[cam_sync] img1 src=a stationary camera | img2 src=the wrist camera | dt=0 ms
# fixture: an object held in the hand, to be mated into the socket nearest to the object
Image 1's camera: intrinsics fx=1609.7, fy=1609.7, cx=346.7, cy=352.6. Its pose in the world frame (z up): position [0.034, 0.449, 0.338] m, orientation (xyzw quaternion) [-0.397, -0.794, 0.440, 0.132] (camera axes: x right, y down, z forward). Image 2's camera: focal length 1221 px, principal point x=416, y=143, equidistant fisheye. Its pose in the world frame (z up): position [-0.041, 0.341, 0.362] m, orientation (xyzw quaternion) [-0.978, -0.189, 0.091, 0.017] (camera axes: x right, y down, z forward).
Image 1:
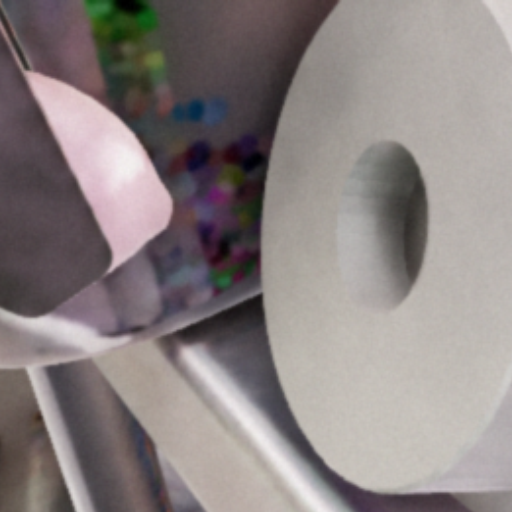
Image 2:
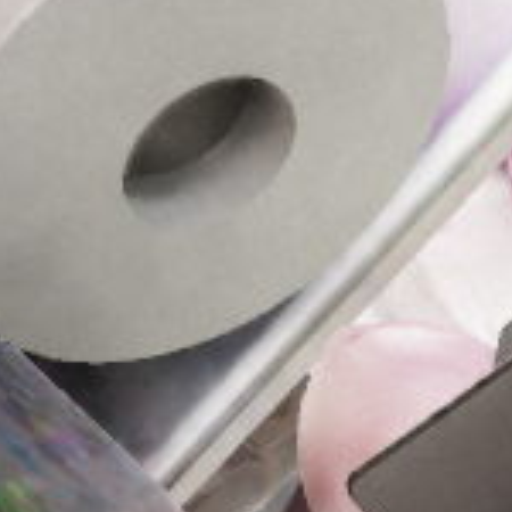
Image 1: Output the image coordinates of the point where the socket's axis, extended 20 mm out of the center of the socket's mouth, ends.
x=231, y=217
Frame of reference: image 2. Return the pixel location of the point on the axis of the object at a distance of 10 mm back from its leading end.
x=394, y=408
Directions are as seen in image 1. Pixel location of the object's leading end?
x=166, y=212
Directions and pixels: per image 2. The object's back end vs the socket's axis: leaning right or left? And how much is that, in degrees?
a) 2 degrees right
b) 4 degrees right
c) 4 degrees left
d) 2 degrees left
d
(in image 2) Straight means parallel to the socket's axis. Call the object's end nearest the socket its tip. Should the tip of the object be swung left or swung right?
It should be swung left.
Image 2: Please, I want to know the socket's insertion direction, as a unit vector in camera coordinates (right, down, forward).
[-0.55, -0.60, 0.58]
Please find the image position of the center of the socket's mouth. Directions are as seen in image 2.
x=211, y=156
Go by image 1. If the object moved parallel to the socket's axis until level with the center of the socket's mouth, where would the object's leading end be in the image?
x=378, y=227
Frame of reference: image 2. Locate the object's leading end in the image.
x=343, y=337
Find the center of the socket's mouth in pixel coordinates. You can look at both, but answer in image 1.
x=380, y=227
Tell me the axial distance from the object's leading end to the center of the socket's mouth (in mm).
27.8 mm
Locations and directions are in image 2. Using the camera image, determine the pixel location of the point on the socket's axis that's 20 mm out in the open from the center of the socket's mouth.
x=303, y=279
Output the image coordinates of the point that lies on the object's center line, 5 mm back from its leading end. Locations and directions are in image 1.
x=126, y=204
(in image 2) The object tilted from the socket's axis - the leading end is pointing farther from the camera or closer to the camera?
Farther
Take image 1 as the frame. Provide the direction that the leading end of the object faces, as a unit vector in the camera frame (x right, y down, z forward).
[0.82, 0.13, 0.56]
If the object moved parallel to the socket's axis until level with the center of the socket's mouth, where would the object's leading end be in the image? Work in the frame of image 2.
x=210, y=159
